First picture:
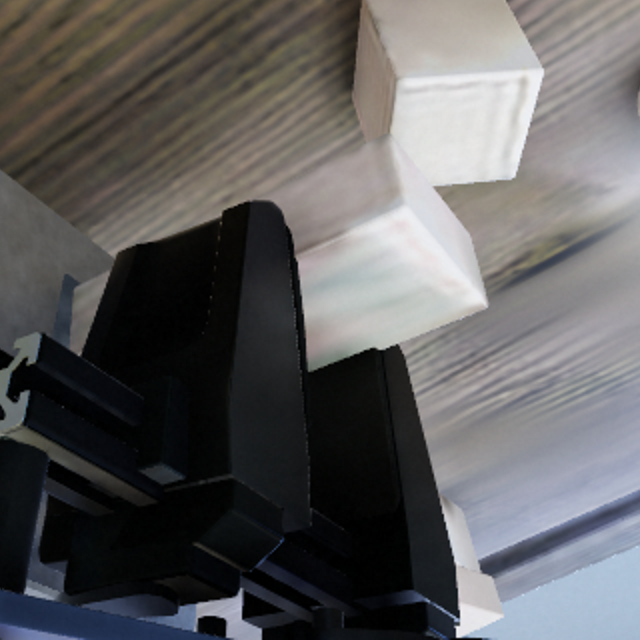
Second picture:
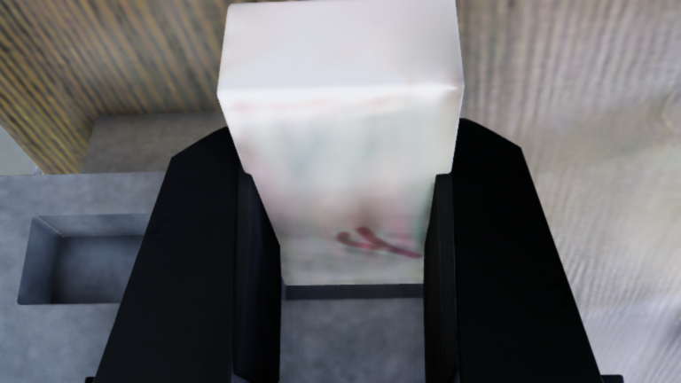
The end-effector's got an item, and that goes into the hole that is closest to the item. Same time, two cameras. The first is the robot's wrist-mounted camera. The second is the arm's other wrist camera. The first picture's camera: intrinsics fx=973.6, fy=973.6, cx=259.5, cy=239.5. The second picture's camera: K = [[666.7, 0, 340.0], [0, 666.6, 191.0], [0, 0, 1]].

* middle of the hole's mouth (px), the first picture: (120, 364)
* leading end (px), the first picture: (126, 362)
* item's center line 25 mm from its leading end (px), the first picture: (248, 308)
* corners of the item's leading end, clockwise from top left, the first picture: (71, 286), (176, 361), (177, 433), (66, 362)
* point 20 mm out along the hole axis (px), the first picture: (216, 335)
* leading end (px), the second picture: (358, 250)
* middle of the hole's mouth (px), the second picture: (359, 252)
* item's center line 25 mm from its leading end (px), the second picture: (353, 186)
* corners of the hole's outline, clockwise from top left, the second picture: (278, 209), (439, 205), (445, 297), (275, 300)
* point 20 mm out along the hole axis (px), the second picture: (355, 216)
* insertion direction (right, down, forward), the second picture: [0.06, 0.39, 0.92]
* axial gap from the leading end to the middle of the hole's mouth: 1.3 mm
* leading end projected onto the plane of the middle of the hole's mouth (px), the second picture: (358, 252)
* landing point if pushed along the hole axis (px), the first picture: (120, 363)
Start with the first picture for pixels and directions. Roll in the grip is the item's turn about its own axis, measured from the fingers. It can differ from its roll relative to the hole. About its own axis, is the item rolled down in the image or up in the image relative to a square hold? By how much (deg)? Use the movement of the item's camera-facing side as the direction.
1° down
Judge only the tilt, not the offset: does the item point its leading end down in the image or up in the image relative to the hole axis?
down
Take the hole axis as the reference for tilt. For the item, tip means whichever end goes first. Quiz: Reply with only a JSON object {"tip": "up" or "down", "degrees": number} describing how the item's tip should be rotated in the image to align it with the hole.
{"tip": "up", "degrees": 6}
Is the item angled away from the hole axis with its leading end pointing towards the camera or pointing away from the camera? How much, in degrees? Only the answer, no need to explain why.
4° towards
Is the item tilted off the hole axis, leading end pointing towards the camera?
yes
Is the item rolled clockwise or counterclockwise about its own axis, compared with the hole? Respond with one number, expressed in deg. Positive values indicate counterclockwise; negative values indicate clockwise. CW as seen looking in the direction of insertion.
0
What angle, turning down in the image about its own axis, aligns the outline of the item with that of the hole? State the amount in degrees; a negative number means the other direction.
0
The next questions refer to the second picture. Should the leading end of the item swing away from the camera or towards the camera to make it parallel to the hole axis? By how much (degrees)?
7° away
